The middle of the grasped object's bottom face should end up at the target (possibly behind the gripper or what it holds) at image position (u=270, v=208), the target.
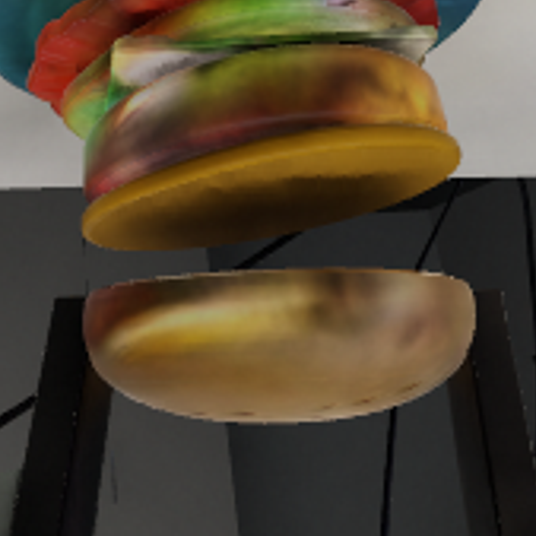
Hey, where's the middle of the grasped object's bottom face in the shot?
(281, 288)
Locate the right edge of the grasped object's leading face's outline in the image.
(469, 283)
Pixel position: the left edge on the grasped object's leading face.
(91, 293)
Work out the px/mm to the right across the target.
5.5
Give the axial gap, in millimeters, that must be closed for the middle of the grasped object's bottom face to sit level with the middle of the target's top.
13.8 mm
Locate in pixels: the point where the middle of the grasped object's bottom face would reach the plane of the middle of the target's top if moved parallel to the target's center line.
(270, 213)
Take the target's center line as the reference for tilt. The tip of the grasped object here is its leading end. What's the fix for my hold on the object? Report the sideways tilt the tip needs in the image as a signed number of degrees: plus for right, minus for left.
-7.8°
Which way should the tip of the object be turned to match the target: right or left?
Left
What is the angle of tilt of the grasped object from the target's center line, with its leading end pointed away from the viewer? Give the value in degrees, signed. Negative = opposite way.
-1.6
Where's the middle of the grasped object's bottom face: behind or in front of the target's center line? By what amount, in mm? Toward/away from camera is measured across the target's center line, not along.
Can't tell exactly from this view: probably between 0.0 mm and 12.0 mm behind. I'd look again from closer, or from another side.
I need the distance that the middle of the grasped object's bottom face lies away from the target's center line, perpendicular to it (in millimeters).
4.0
